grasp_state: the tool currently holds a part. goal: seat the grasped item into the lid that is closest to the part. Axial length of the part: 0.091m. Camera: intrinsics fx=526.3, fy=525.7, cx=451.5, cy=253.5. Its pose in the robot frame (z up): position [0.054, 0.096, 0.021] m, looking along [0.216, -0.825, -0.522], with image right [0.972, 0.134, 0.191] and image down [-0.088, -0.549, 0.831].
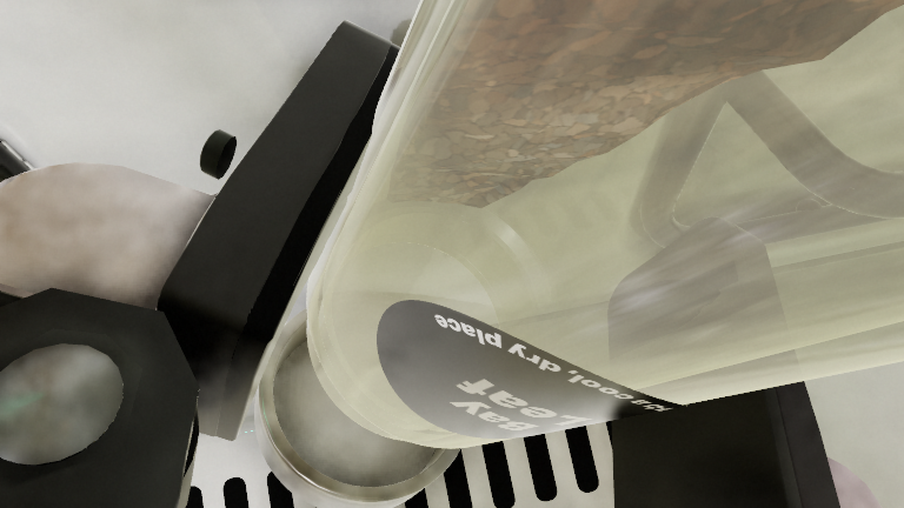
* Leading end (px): [414, 330]
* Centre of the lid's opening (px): [373, 384]
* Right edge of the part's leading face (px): [508, 348]
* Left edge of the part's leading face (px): [308, 310]
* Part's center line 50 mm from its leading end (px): [572, 197]
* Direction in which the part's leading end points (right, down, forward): [-0.38, 0.39, 0.84]
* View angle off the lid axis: 25°
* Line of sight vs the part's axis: 24°
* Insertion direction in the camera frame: [-0.35, 0.56, 0.75]
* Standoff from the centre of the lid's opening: 18.5 mm
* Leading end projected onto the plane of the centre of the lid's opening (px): [388, 370]
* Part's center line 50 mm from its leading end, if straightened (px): [548, 123]
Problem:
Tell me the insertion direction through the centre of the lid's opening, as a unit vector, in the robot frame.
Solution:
[-0.22, -0.97, 0.01]
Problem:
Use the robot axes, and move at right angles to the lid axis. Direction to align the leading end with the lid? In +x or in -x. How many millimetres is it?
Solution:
-x, 3.3 mm
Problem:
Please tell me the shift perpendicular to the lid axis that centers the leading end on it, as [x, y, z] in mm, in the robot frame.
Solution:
[-3.3, 0.8, 2.7]
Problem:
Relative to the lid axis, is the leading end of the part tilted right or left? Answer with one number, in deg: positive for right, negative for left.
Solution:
-2
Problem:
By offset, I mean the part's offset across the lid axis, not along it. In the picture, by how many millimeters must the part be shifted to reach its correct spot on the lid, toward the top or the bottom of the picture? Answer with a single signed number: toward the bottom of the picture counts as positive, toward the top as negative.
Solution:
+3.3 mm
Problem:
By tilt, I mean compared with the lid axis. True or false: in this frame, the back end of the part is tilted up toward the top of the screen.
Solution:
False
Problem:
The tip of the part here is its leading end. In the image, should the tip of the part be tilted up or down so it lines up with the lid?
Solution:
down
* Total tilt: 11°
